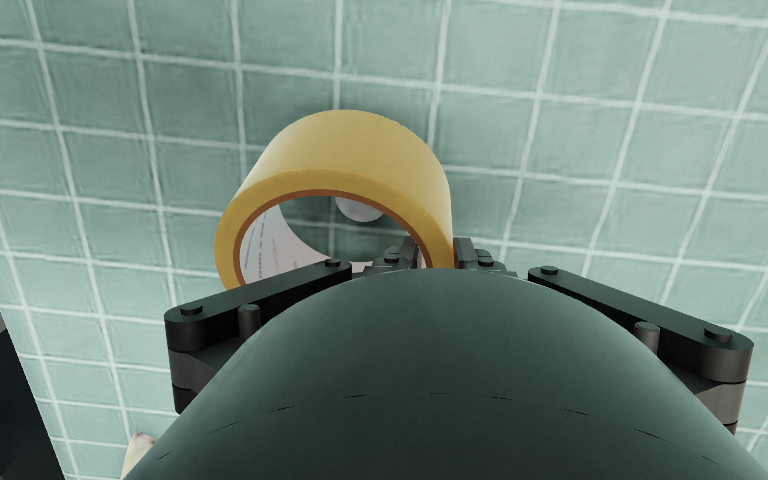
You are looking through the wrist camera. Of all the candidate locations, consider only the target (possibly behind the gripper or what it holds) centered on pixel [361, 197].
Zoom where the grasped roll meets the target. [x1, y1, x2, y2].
[250, 90, 510, 350]
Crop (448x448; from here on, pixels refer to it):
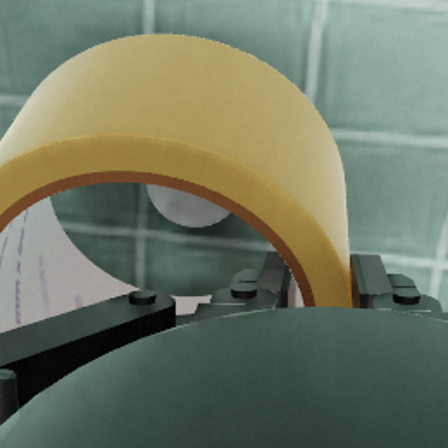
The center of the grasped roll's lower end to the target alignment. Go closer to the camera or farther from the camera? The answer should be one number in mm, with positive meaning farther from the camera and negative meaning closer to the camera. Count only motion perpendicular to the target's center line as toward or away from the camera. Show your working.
Leading end at (176,195), target at (192,186)
Gap along the axis ≈ 11.5 mm
Pushed straight on, it lands at (180,180)
Its miss has a component of 1.4 px closer to the camera
Scale that way ≈ 3.16 px/mm
Offset = 1.4 / 3.16 = 0.4 mm
Answer: 0.4
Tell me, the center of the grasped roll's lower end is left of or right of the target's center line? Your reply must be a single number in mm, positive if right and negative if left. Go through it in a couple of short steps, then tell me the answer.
Leading end at (176,195), target at (192,186)
Gap along the axis ≈ 11.5 mm
Pushed straight on, it lands at (180,180)
Its miss has a component of 13.0 px left
Scale that way ≈ 3.4 px/mm
Offset = 13.0 / 3.4 = 3.8 mm
Answer: -3.8
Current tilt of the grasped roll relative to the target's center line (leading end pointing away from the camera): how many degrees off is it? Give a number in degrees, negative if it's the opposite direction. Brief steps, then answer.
Leading end at (176,195)
30 mm back along its center line: (159,258)
If it were straight, that would be at (161,239)
The difference has a component of 19.9 px farther from the camera
At about 3.58 px/mm, that's 19.9 / 3.58 = 5.6 mm
Its back end leans asin(5.6 / 30) = 11° that way, so its leading end points closer to the camera
Answer: -11
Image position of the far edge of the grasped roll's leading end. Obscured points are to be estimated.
(139,314)
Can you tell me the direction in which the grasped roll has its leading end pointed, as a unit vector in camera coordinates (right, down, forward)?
[0.09, -0.59, 0.80]
